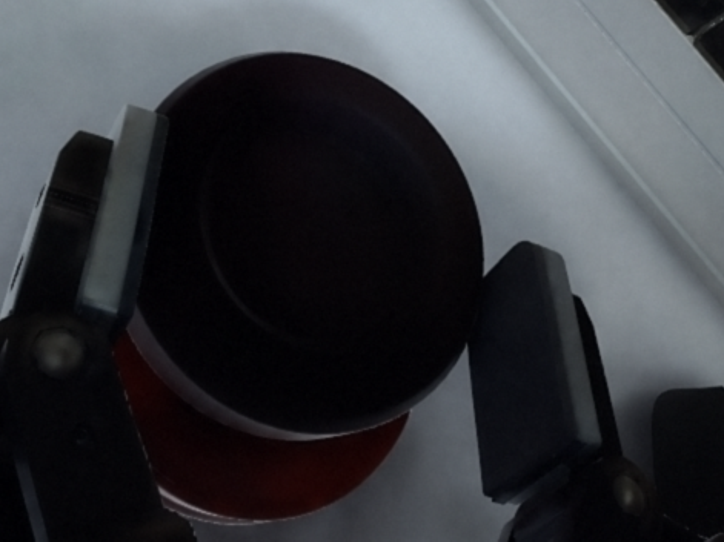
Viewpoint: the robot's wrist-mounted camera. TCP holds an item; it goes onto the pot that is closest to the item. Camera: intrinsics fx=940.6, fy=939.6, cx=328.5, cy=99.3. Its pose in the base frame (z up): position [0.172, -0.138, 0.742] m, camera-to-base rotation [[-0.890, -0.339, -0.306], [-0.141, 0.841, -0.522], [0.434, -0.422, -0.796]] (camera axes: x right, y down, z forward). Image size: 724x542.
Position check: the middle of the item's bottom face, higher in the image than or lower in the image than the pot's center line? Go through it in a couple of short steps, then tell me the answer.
Leading end at (286, 247), pot at (267, 320)
Gap along the axis ≈ 5.9 mm
Pushed straight on, it lands at (274, 257)
Its miss has a component of 63.7 px up in the image
Scale that way ≈ 5.39 px/mm
Offset = 63.7 / 5.39 = 11.8 mm
Answer: higher
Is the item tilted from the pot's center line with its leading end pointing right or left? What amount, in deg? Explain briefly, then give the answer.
Leading end at (286, 247)
10 mm back along its center line: (309, 231)
If it were straight, that would be at (310, 230)
The difference has a component of 0.6 px left
At about 5.39 px/mm, that's 0.6 / 5.39 = 0.1 mm
Its rear end leans asin(0.1 / 10) = 1° that way, so its leading end points right
Answer: right, 1°
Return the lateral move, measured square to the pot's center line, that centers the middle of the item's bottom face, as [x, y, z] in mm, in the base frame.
[-0.8, 11.8, 0.0]
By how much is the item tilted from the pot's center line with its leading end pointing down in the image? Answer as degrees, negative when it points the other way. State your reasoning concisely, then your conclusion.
Leading end at (286, 247)
10 mm back along its center line: (309, 231)
If it were straight, that would be at (310, 230)
The difference has a component of 0.8 px down in the image
At about 5.55 px/mm, that's 0.8 / 5.55 = 0.1 mm
Its rear end leans asin(0.1 / 10) = 1° that way, so its leading end points up in the image
Answer: -1
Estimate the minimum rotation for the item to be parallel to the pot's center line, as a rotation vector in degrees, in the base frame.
[1, -1, 0]
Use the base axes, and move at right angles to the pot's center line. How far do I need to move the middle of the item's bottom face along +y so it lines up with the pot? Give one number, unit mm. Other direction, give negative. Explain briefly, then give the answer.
Move right ≈ -1.0 mm, along [-0.99, -0.16, 0.00]
Move down in the image ≈ 11.8 mm, along [-0.16, 0.99, 0.00]
y: -1.0 × -0.16 + 11.8 × 0.99 = 11.8 mm
Answer: 11.8
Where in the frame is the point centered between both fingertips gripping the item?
(326, 188)
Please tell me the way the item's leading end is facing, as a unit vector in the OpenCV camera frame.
[-0.42, 0.41, 0.81]
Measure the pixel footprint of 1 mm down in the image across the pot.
5.6
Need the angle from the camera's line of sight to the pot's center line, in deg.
26°
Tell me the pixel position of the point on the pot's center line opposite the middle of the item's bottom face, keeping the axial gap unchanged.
(280, 312)
